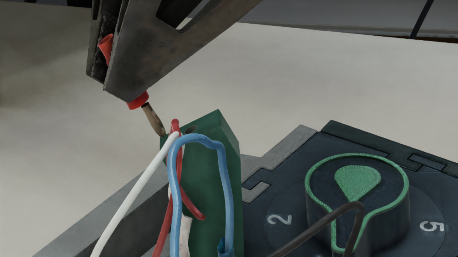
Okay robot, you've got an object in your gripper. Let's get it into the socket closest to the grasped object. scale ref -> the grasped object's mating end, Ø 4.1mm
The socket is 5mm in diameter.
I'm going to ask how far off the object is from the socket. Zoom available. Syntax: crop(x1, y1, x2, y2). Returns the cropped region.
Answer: crop(120, 70, 220, 170)
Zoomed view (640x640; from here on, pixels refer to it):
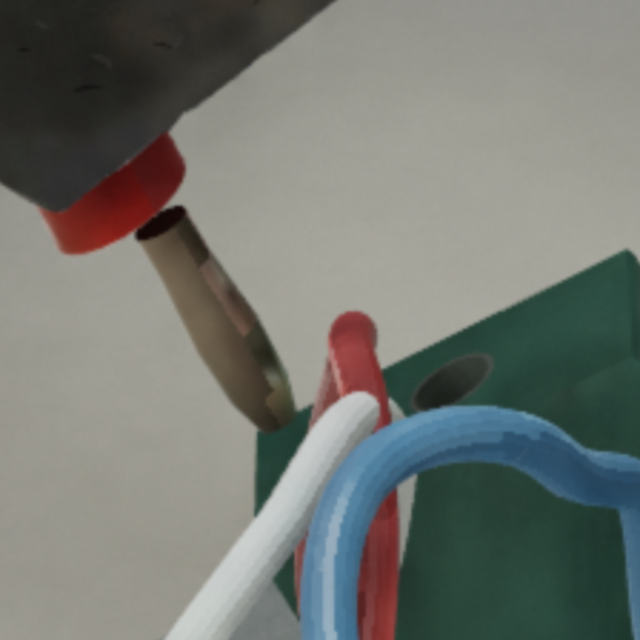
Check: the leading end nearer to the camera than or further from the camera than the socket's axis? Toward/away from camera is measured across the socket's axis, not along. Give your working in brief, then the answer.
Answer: Leading end at (278, 422), socket at (451, 383)
Gap along the axis ≈ 4.5 mm
Pushed straight in, it lands at (316, 481)
Its miss has a component of 10.5 px nearer to the camera
Scale that way ≈ 7.03 px/mm
Offset = 10.5 / 7.03 = 1.5 mm
Final answer: nearer
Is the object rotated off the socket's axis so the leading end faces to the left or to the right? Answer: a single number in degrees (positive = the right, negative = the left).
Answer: -3
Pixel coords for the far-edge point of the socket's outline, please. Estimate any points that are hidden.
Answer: (441, 368)
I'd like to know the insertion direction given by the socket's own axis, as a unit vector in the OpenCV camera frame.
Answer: [0.47, 0.77, 0.43]
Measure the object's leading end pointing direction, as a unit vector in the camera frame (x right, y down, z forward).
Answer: [0.43, 0.80, 0.41]
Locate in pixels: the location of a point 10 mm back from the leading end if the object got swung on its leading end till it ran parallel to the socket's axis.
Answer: (194, 289)
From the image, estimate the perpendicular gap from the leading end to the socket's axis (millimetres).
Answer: 9.9
